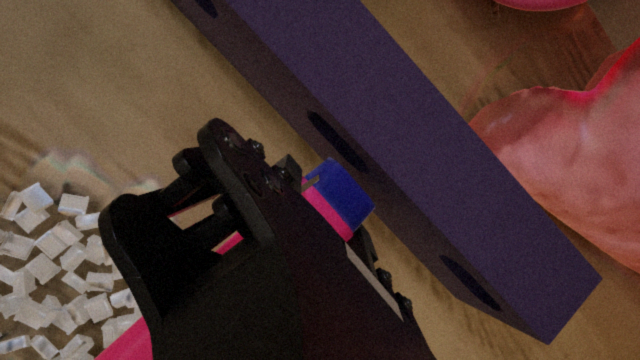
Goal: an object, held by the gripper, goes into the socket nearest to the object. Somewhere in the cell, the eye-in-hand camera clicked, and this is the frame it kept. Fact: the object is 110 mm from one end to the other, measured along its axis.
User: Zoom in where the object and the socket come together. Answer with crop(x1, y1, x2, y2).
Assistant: crop(270, 80, 450, 260)
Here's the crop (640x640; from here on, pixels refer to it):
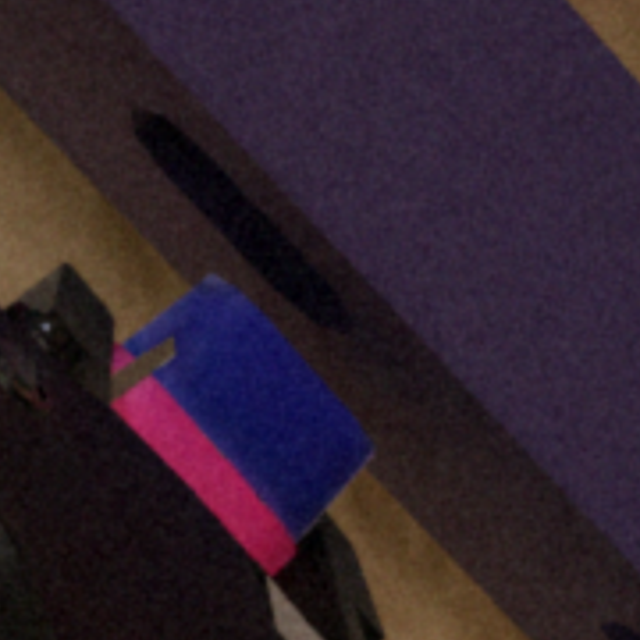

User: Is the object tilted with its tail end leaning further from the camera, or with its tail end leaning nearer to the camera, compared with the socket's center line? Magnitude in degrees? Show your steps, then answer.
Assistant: If it were straight, the object would be seen about 79° from end-on
It's seen about 79° from end-on
Its tail end leans 79 - 79 = 0°
So: 0 deg

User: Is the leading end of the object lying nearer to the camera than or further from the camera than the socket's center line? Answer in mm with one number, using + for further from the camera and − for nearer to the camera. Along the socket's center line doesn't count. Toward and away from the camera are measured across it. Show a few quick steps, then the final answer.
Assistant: Leading end at (291, 366), socket at (240, 223)
Gap along the axis ≈ 6.3 mm
Pushed straight in, it lands at (337, 318)
Its miss has a component of 0.5 px further from the camera
Scale that way ≈ 2.54 px/mm
Offset = 0.5 / 2.54 = 0.2 mm
So: +0.2
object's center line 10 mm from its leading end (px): (214, 439)
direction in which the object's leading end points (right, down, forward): [0.72, -0.68, 0.15]
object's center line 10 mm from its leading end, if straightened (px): (217, 442)
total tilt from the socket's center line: 2 deg
